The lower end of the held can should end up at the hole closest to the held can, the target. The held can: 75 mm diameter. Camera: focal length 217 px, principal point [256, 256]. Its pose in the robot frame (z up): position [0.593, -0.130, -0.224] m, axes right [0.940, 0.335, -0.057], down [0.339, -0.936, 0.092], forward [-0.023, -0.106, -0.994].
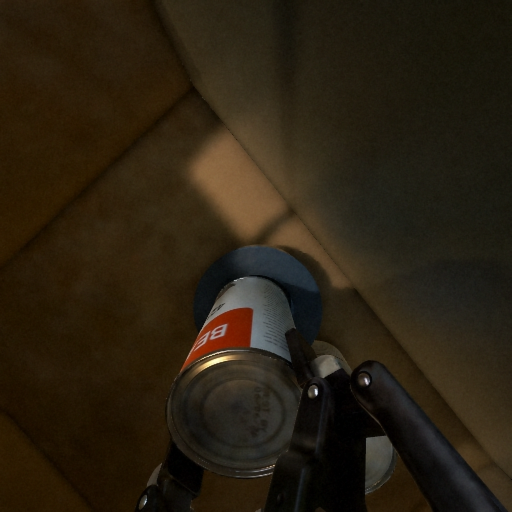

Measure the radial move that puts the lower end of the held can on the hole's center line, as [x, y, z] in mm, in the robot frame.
[4.6, -0.5, 0.0]
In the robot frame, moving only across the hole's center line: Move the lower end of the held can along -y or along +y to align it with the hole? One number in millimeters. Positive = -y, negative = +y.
0.5
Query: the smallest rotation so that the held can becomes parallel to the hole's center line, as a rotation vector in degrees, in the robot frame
[-6, -4, 0]
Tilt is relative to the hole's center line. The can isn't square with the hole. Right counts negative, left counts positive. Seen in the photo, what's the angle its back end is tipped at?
-3.0°
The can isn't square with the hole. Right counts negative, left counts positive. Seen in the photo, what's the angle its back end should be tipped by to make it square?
3.0°
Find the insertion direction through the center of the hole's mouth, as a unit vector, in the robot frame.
[0.00, 0.00, -1.00]
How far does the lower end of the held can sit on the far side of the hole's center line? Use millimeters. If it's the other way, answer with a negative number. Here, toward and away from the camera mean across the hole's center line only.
-1.2
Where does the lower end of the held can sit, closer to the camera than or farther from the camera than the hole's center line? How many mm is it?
Closer, 1.2 mm
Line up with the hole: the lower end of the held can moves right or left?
Right
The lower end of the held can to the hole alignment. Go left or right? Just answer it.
Right
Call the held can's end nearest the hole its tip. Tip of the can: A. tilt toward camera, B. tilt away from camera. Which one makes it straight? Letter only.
B
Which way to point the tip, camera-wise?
Away from the camera.
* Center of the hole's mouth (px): [256, 311]
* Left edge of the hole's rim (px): [220, 304]
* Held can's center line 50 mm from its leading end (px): [249, 342]
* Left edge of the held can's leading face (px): [214, 306]
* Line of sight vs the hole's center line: 19.8 degrees
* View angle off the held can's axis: 26.5 degrees
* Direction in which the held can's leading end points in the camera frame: [0.02, -0.20, 0.98]
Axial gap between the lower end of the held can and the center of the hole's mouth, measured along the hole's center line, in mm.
Hard to tell at this size: roughly 1 to 25 mm. A closer look would help.
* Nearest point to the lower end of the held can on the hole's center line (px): [256, 314]
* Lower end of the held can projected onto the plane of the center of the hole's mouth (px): [252, 309]
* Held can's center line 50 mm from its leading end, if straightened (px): [246, 335]
